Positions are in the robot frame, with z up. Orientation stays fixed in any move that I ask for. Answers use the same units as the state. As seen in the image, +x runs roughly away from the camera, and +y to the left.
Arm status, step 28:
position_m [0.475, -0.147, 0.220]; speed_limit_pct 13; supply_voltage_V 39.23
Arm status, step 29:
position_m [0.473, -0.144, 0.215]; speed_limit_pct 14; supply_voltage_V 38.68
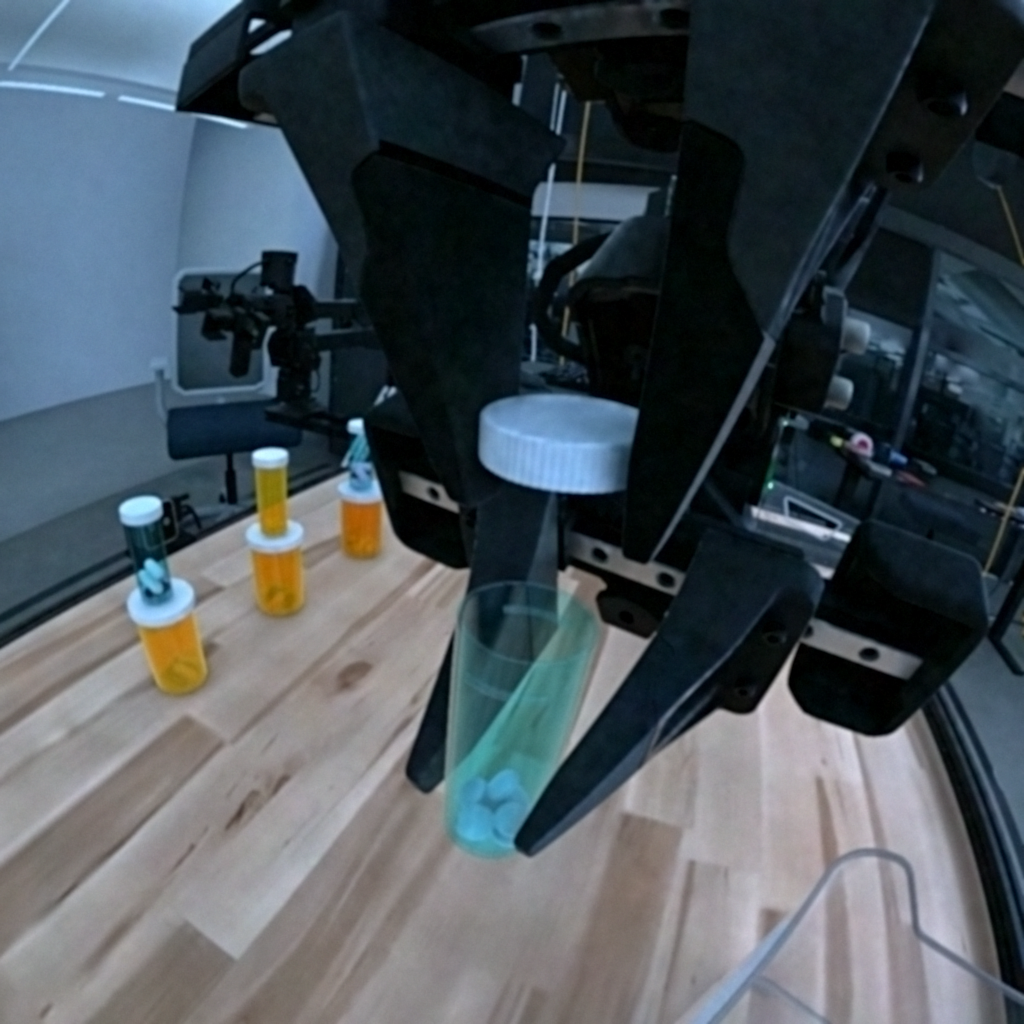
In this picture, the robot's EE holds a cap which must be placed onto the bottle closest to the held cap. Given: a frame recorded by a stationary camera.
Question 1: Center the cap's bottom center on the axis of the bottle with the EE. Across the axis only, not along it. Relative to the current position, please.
[-0.006, 0.002, 0.000]

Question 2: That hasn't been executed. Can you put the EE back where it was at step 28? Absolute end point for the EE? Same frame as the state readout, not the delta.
[0.475, -0.147, 0.220]
